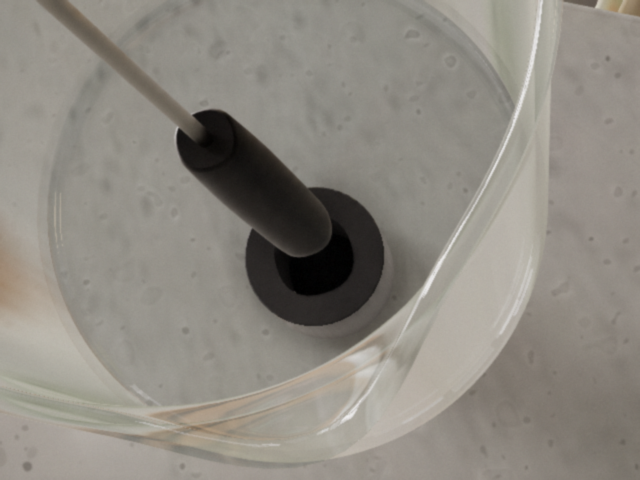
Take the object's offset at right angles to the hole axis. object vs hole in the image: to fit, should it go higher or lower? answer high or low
low
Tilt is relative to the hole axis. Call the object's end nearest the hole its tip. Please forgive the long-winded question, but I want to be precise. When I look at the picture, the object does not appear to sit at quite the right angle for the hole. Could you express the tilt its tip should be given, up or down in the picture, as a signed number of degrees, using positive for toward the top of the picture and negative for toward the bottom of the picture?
+3°
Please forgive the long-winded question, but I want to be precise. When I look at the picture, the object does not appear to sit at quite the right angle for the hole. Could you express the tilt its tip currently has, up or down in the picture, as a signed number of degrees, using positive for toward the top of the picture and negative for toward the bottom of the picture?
-3°
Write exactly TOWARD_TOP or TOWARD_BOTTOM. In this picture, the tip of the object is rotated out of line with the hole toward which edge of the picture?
TOWARD_BOTTOM
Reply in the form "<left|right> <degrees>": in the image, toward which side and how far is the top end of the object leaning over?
left 6
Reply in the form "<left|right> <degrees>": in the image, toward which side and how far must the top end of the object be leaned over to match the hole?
right 6
